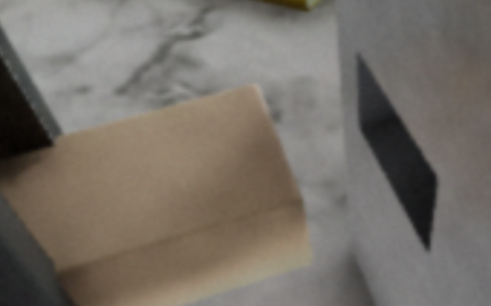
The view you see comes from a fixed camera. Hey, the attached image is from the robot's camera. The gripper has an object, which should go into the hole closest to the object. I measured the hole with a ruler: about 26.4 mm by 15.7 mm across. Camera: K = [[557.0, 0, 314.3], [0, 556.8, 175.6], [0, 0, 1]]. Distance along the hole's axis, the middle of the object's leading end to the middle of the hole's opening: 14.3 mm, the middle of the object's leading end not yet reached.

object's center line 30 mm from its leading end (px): (78, 229)
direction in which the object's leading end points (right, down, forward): [0.95, -0.28, 0.13]
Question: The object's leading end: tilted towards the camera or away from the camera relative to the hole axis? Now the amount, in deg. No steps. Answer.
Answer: 0°
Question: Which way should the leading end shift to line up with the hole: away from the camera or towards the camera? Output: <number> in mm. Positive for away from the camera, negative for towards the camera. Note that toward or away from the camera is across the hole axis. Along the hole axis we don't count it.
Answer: -6.4
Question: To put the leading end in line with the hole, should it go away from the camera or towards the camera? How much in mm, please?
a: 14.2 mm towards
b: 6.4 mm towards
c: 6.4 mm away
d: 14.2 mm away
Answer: b
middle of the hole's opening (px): (391, 148)
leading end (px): (285, 169)
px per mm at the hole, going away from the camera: 2.0
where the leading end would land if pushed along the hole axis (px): (377, 142)
